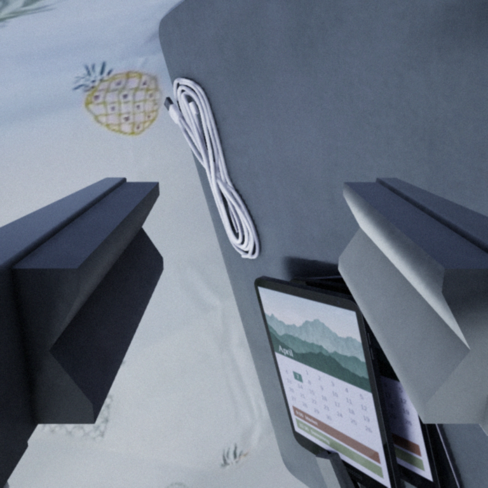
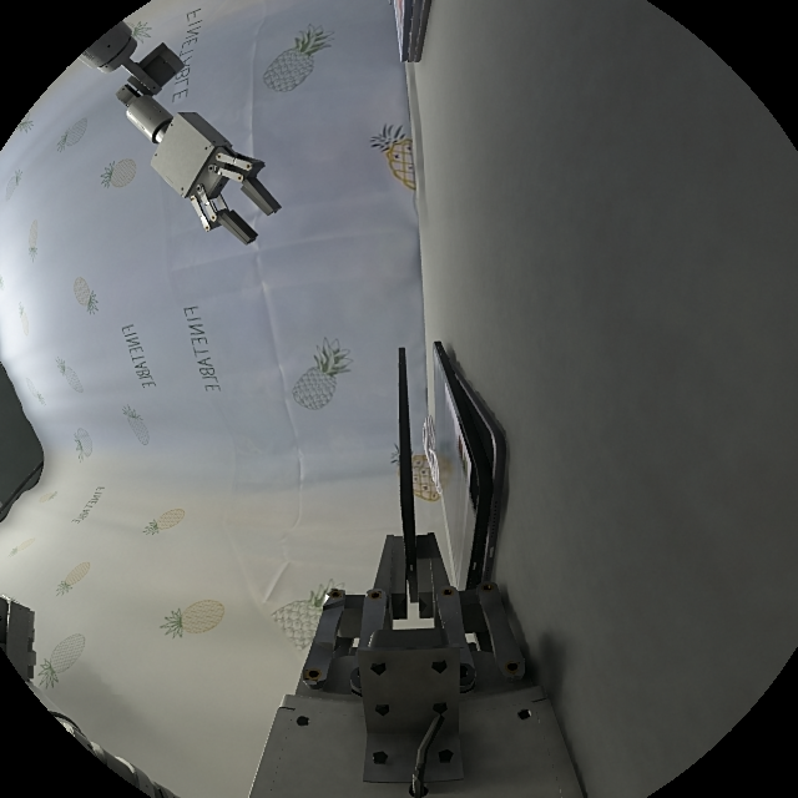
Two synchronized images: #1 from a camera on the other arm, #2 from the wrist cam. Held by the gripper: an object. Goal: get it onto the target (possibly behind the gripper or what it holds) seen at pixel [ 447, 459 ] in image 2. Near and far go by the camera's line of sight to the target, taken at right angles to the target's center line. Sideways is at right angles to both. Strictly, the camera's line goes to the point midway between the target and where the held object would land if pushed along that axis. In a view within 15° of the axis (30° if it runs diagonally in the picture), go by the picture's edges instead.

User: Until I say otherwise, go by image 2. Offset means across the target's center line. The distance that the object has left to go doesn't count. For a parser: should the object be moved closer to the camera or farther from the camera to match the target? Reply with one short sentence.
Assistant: It should be moved closer to the camera.
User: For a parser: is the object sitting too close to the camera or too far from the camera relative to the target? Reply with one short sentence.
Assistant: It is too far from the camera.
